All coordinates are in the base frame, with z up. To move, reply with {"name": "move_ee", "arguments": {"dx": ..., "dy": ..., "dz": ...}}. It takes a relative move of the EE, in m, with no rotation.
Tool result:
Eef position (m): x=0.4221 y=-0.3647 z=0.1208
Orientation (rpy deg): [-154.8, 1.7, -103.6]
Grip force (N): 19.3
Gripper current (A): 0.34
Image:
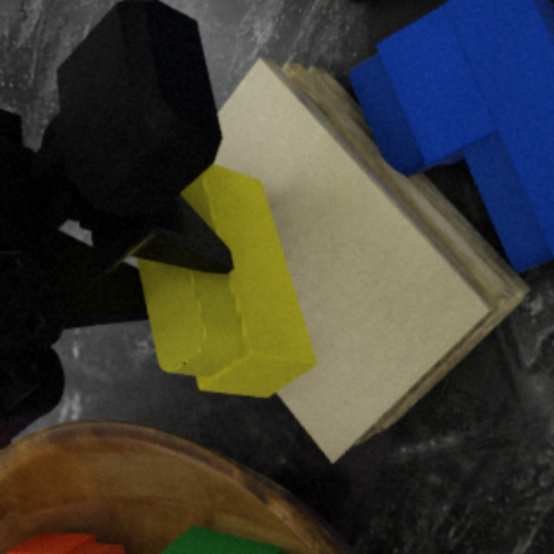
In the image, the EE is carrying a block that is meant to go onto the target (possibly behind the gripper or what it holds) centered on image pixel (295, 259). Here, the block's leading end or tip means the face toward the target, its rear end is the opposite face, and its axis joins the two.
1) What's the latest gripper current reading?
0.34 A
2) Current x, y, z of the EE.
x=0.4221 y=-0.3647 z=0.1208
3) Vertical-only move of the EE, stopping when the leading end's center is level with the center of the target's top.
{"name": "move_ee", "arguments": {"dx": 0.0000, "dy": 0.0000, "dz": -0.0276}}
